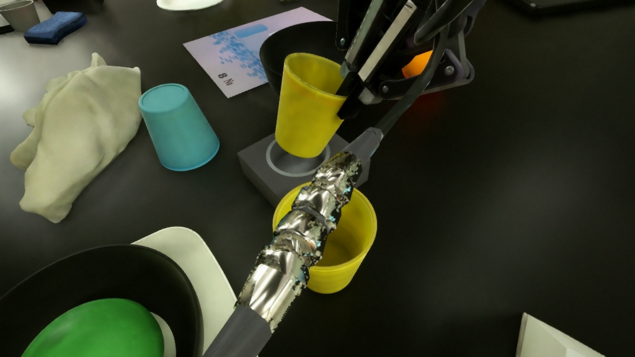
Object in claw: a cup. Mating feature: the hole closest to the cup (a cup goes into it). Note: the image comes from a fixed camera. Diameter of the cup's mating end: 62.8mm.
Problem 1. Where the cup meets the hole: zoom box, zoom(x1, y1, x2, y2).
zoom(220, 50, 380, 210)
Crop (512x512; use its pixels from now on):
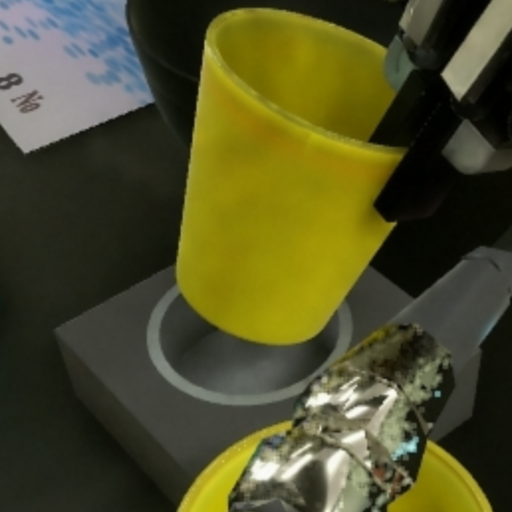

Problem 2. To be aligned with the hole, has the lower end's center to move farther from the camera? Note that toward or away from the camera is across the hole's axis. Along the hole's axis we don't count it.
No

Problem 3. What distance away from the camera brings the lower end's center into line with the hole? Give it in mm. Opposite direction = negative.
-4.9

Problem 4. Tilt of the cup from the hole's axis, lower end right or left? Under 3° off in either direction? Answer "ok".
Left

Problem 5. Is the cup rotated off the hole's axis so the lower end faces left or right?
Left

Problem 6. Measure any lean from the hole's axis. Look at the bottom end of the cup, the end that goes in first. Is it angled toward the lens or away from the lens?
toward
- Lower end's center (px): (252, 293)
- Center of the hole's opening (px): (249, 326)
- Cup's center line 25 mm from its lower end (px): (274, 235)
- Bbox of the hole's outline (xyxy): [159, 265, 339, 395]
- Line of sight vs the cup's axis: 55°
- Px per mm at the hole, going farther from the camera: 2.0
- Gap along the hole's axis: 11.0 mm
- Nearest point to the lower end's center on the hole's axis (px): (246, 304)
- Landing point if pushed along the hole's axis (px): (254, 316)
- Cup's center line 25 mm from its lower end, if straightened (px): (246, 237)
